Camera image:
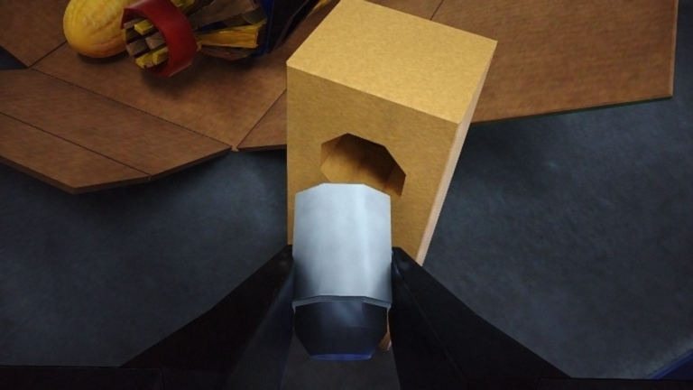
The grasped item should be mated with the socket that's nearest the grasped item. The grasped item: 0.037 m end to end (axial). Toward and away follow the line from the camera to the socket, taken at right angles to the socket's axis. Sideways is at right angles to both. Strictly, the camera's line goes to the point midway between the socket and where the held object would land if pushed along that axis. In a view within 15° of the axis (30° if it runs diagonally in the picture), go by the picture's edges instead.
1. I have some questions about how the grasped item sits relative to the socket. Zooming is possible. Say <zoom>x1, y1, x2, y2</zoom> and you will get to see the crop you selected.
<zoom>140, 50, 460, 370</zoom>
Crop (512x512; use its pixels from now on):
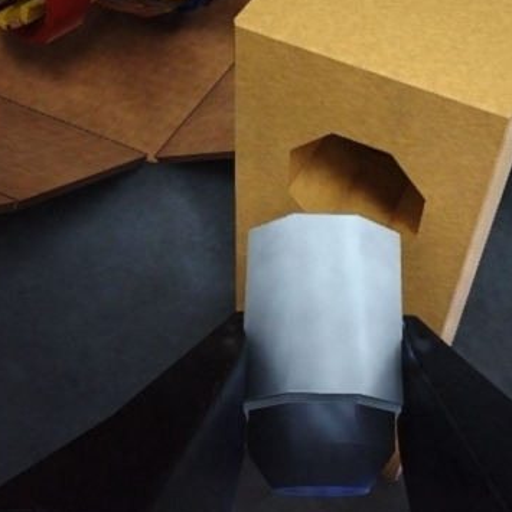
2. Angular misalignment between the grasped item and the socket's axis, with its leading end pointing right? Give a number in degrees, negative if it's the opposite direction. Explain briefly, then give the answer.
Leading end at [323, 241]
30 mm back along its center line: [321, 440]
If it were straight, that would be at [231, 396]
The difference has a component of 102.0 px right
At about 7.37 px/mm, that's 102.0 / 7.37 = 13.8 mm
Its tail end leans asin(13.8 / 30) = 27° that way, so its leading end points left
Answer: -27
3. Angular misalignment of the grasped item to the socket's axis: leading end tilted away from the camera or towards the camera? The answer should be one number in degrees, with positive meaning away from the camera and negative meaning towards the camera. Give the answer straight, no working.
-13
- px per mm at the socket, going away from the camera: 4.1
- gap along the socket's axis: 11.1 mm
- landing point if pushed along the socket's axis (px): [351, 193]
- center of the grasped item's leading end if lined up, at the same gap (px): [325, 242]
